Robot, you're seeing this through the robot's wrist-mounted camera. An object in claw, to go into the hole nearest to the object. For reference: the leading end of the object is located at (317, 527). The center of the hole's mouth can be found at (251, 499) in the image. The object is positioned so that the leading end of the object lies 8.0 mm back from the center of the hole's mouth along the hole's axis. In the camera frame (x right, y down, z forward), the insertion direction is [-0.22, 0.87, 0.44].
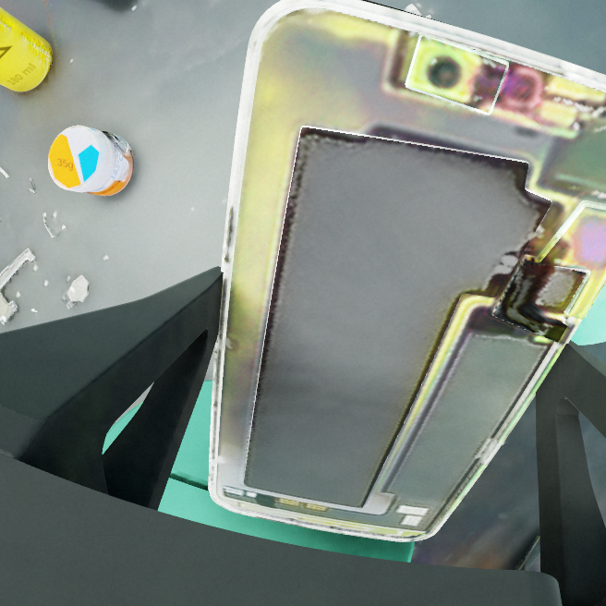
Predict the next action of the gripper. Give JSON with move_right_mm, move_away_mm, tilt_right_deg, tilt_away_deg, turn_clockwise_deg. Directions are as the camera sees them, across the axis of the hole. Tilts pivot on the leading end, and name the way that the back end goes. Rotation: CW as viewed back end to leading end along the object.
{"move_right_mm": -24.6, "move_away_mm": 8.8, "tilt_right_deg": -1, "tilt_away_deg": 3, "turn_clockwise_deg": 5}
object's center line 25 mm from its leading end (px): (331, 495)
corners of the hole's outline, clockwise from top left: (152, 461), (356, 522), (355, 531), (148, 469)
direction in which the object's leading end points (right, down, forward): [-0.23, 0.84, 0.49]
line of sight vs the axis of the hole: 30°
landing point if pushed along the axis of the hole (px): (313, 537)
